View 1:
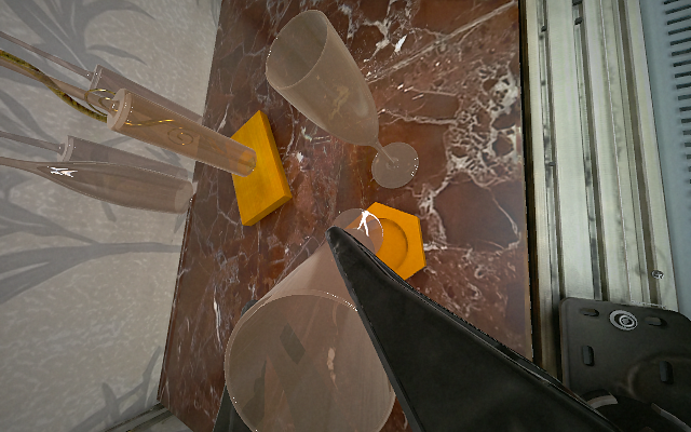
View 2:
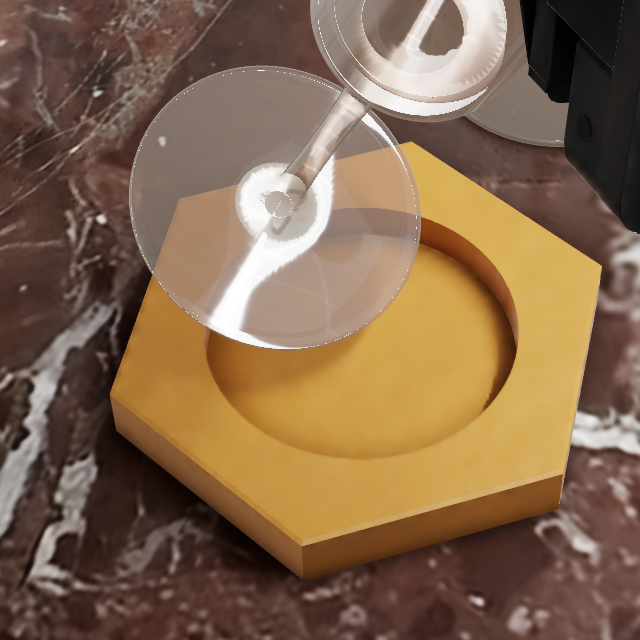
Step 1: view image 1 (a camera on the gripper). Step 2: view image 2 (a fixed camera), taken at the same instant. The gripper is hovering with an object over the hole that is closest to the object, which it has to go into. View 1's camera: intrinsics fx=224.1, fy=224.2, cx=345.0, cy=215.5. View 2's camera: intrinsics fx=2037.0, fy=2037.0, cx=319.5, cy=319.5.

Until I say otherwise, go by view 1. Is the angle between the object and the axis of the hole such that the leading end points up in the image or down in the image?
Up
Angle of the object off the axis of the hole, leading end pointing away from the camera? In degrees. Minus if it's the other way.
25
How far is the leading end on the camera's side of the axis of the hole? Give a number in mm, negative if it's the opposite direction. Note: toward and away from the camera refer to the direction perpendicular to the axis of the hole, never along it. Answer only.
-26.8
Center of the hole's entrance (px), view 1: (380, 245)
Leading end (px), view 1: (356, 234)
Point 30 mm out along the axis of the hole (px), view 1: (371, 244)
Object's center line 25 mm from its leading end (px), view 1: (355, 237)
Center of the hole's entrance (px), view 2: (360, 327)
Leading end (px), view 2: (276, 207)
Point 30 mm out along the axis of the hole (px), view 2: (359, 246)
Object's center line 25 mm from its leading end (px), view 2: (304, 169)
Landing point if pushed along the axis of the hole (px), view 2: (279, 260)
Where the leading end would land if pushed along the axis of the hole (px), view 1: (363, 236)
